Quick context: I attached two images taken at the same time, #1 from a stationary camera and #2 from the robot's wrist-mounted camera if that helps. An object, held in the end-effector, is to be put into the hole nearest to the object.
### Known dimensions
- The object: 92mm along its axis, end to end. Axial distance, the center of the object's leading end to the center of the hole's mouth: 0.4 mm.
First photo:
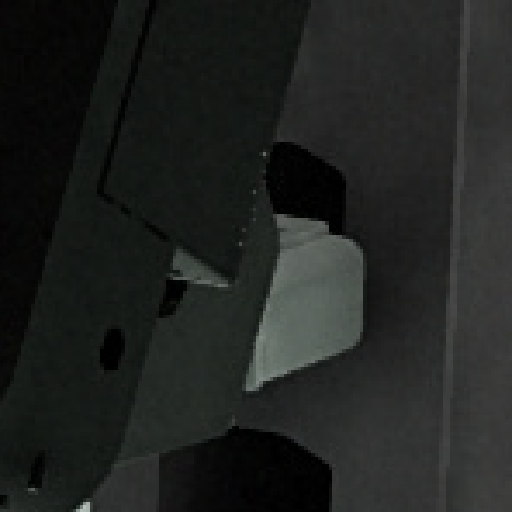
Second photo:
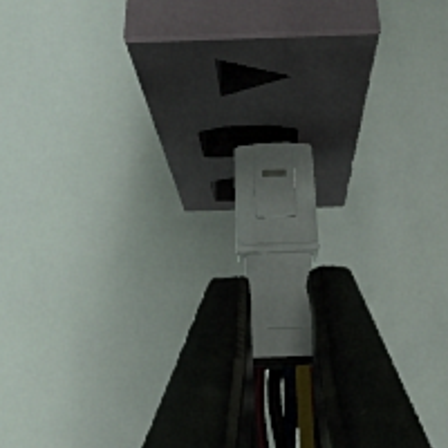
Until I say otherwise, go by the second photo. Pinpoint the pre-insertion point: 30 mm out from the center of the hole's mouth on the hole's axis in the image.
(254,390)

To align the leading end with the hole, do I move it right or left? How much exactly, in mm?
3.3 mm left

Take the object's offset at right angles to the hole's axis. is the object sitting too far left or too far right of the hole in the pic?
too far right

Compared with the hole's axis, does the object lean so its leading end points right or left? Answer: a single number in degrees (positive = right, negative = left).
-1

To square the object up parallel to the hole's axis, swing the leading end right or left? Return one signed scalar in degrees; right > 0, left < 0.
1

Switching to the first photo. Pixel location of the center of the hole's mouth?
(256,222)

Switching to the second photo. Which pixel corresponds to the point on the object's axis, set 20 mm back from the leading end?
(280,306)

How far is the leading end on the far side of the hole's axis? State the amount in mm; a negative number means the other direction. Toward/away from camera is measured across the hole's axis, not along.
3.3

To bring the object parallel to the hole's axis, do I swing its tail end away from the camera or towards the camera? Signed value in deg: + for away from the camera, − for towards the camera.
-1

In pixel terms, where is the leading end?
(272,152)

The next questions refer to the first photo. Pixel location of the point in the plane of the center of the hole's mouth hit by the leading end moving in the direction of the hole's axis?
(295,278)

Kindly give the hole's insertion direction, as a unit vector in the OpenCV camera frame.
[0.49, -0.14, 0.86]

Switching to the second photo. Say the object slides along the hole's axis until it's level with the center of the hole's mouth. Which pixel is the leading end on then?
(272,150)

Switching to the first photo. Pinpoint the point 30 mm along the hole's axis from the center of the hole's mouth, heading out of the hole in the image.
(22,293)

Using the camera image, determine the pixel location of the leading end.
(293,279)

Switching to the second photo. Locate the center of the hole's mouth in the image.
(249,142)
